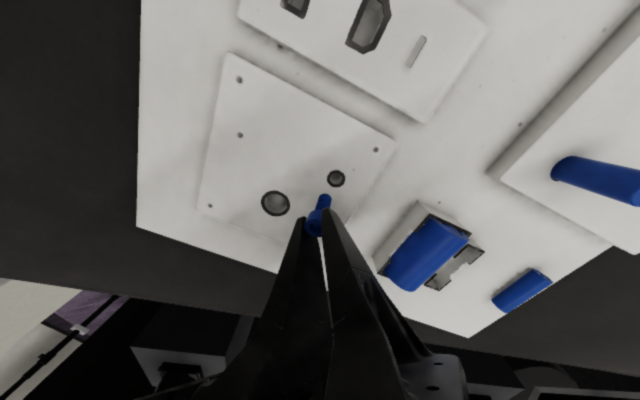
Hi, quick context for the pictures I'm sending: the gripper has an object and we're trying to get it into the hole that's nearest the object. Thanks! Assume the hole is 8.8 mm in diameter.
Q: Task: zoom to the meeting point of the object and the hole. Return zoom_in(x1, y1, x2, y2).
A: zoom_in(290, 150, 390, 250)
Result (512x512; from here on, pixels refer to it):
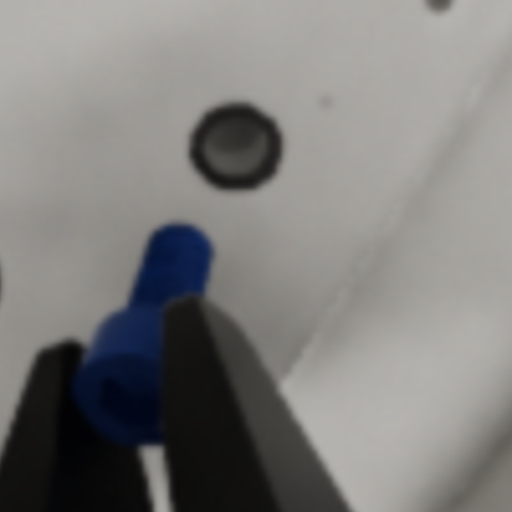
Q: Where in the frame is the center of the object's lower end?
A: (180, 248)
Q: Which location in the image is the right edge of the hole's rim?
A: (268, 146)
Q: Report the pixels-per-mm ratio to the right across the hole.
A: 7.3
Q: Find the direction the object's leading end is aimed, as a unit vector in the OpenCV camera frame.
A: [0.18, -0.55, 0.82]
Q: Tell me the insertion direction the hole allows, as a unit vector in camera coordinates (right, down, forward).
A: [0.02, -0.46, 0.89]
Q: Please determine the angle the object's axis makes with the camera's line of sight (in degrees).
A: 34
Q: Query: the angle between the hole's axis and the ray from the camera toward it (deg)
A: 21
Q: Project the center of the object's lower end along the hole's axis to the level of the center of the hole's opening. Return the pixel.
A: (180, 195)
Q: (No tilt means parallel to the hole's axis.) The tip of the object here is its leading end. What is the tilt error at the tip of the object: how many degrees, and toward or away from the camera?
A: 6° toward the camera
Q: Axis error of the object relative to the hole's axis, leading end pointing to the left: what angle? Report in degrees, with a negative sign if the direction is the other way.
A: -10
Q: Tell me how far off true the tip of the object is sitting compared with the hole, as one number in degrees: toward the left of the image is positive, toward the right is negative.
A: -10°
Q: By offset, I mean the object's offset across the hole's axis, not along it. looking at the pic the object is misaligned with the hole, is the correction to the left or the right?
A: to the right
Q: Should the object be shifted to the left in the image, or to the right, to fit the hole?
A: It should be shifted to the right.
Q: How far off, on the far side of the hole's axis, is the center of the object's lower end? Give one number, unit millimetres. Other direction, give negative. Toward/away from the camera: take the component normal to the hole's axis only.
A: +6.3
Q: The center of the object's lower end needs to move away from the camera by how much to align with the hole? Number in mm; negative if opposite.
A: -6.3
